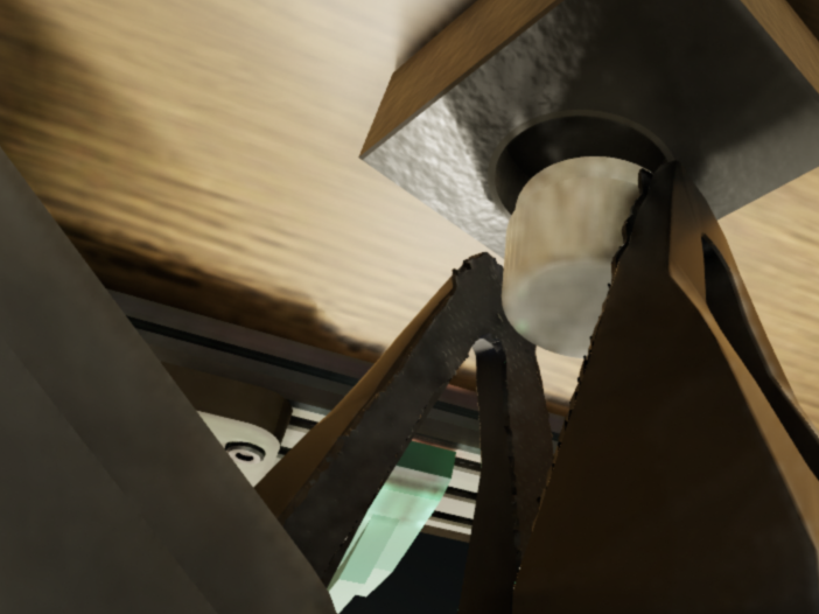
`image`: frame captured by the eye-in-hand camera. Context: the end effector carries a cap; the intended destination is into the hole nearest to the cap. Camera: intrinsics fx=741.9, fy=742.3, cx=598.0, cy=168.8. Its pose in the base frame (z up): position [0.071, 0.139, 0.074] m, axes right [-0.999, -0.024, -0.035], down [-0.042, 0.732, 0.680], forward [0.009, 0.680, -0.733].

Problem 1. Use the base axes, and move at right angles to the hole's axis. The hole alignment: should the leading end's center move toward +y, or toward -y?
-y

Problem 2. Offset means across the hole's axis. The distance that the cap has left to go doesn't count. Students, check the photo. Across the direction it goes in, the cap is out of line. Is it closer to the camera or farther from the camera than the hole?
Farther

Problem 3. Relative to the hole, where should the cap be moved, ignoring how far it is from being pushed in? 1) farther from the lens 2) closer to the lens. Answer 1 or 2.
2

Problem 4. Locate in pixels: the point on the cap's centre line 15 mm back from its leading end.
(593, 281)

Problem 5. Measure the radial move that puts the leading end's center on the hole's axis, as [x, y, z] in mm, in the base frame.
[2.5, -5.0, 0.0]

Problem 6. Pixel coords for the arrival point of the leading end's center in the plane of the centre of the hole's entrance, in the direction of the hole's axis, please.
(596, 205)

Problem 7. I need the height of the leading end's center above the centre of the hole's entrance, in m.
0.002

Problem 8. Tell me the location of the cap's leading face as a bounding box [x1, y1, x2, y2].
[515, 155, 676, 266]

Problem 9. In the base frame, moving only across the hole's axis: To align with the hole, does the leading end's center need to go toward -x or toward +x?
+x

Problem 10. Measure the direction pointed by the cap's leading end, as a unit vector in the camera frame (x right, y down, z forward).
[0.03, -0.68, 0.73]

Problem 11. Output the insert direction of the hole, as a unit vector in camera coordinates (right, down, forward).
[0.03, -0.68, 0.73]

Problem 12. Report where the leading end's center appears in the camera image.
(596, 215)

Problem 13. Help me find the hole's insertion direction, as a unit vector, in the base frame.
[0.00, 0.00, -1.00]

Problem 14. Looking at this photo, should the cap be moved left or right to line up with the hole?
It should be moved left.
